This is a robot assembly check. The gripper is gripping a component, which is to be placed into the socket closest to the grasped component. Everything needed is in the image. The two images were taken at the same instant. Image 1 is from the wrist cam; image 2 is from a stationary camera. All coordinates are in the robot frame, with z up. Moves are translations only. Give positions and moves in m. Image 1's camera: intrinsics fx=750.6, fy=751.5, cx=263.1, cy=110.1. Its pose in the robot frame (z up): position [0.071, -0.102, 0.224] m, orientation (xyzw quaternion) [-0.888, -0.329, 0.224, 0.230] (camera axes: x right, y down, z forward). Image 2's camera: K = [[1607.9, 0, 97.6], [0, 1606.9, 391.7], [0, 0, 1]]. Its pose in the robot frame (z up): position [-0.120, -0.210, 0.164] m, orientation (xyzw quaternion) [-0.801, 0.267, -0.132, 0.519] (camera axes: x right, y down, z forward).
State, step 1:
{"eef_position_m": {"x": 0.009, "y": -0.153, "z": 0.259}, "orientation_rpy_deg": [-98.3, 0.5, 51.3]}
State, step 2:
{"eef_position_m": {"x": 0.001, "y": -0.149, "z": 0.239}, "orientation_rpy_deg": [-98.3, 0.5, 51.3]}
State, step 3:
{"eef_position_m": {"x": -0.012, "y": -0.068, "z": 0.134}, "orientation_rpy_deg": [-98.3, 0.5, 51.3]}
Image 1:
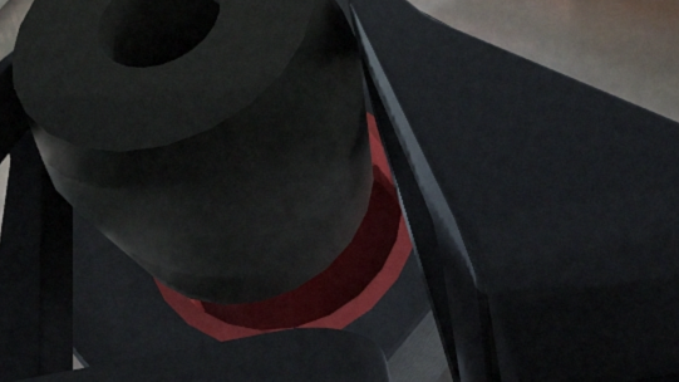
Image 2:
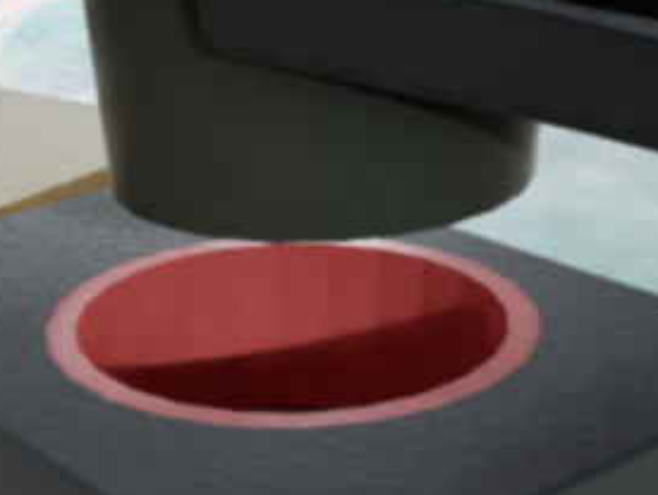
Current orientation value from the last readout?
[-98.3, 0.5, 51.3]

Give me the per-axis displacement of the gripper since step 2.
{"x": -0.013, "y": 0.081, "z": -0.105}

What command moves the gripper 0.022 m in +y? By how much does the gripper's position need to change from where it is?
{"x": 0.000, "y": 0.022, "z": 0.000}

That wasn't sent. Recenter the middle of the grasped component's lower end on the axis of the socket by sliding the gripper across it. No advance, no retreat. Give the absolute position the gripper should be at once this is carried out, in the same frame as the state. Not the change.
{"x": -0.014, "y": -0.064, "z": 0.134}
